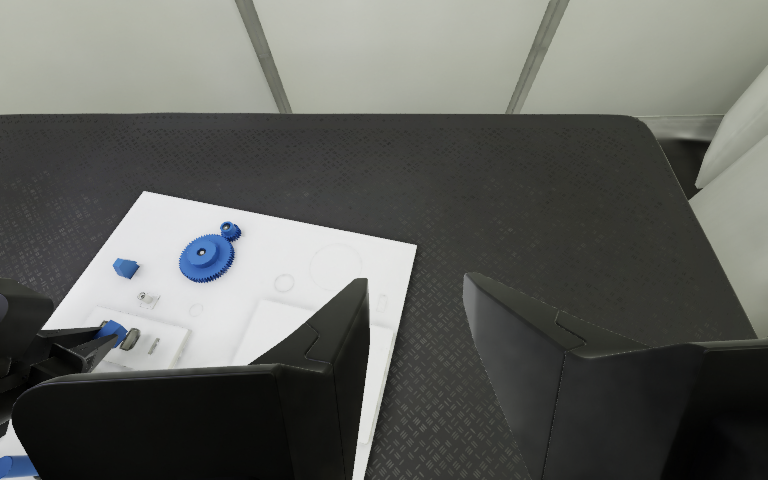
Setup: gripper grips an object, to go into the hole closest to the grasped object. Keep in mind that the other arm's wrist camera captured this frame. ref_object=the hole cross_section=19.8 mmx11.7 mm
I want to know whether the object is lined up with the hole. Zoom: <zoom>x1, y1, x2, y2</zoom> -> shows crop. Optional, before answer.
<zoom>70, 280, 170, 380</zoom>
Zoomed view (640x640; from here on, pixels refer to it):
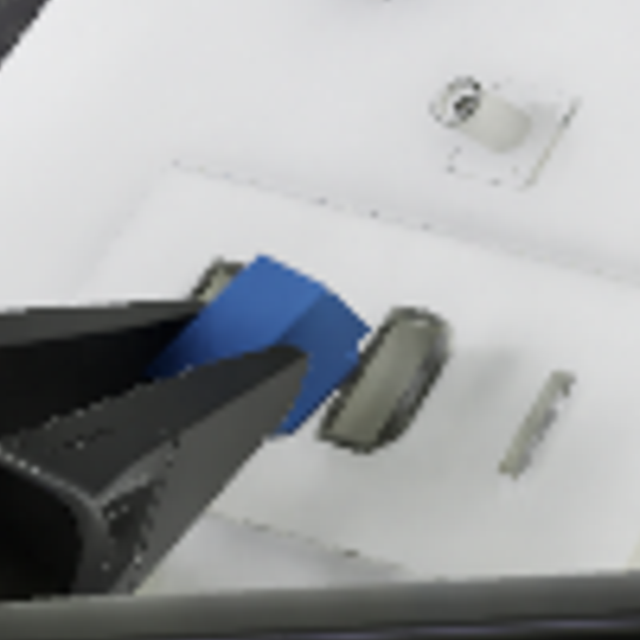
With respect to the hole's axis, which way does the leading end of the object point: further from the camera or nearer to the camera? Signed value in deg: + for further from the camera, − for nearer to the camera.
11
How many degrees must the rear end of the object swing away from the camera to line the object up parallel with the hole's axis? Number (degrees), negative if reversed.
11
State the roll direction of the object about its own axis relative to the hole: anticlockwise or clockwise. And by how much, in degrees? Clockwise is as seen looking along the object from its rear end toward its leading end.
clockwise, 9 deg
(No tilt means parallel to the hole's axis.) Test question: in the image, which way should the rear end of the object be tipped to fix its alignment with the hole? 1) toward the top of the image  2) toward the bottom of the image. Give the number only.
2
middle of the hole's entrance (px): [390, 380]
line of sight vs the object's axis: 31 deg
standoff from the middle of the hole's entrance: 15.9 mm
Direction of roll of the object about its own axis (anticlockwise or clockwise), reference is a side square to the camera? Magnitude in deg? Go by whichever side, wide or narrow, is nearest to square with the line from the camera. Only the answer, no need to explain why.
anticlockwise, 10 deg
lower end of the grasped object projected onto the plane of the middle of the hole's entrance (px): [372, 414]
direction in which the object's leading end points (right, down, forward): [-0.20, 0.57, 0.79]
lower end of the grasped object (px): [306, 389]
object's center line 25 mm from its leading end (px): [238, 330]
